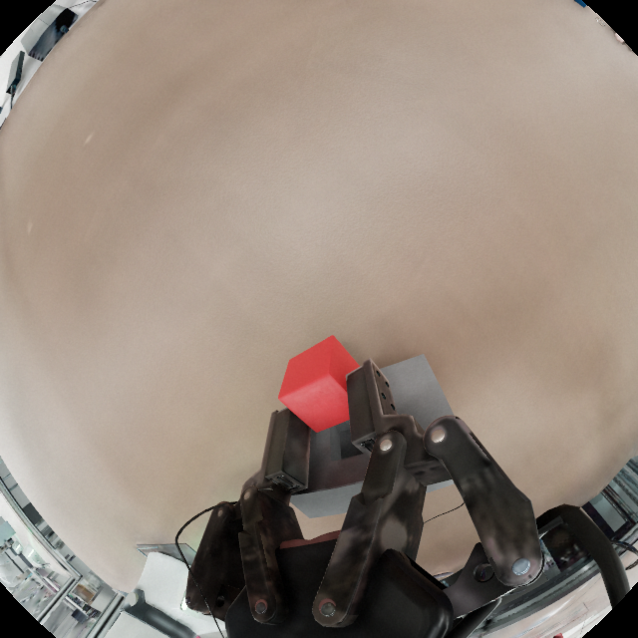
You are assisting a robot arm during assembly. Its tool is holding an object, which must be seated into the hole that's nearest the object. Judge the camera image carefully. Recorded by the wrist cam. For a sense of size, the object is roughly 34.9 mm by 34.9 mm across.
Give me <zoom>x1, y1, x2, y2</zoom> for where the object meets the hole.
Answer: <zoom>280, 350, 430, 500</zoom>
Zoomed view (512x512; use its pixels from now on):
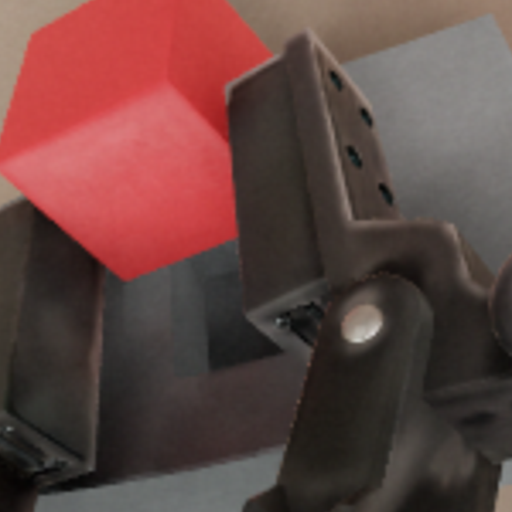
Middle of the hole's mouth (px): [273, 265]
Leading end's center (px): [211, 178]
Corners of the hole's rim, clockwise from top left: [166, 215], [359, 159], [401, 320], [174, 379]
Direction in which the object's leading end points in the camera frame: [0.61, 0.72, 0.34]
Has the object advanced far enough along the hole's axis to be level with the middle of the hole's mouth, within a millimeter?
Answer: No
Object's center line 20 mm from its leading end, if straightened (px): [173, 100]
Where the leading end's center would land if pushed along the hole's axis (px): [228, 212]
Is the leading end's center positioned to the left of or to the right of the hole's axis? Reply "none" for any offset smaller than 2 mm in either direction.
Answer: Left
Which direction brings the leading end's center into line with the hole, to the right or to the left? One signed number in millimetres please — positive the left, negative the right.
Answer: -3.0
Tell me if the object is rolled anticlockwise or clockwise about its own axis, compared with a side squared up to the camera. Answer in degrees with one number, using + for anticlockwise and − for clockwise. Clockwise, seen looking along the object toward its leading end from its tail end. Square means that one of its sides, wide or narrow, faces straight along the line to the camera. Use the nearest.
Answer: -32
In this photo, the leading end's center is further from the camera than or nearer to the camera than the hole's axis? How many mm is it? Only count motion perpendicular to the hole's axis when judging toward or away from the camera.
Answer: Further, 16.4 mm
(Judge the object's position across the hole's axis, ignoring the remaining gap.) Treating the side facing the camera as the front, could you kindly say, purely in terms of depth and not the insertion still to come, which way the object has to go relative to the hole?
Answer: Toward the front
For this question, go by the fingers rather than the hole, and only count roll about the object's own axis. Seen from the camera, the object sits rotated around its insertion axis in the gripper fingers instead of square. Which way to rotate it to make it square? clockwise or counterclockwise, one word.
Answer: counterclockwise
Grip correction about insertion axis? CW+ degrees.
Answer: -6°
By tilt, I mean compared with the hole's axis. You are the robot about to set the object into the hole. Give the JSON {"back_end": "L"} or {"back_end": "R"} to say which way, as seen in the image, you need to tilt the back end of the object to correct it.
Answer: {"back_end": "R"}
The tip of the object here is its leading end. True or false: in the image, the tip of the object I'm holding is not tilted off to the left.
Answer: True
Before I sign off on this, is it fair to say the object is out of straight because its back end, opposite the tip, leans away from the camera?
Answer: Yes
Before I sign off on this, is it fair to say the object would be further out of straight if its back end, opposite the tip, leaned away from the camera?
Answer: Yes
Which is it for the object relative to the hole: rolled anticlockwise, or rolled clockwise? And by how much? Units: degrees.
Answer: Clockwise, 6°
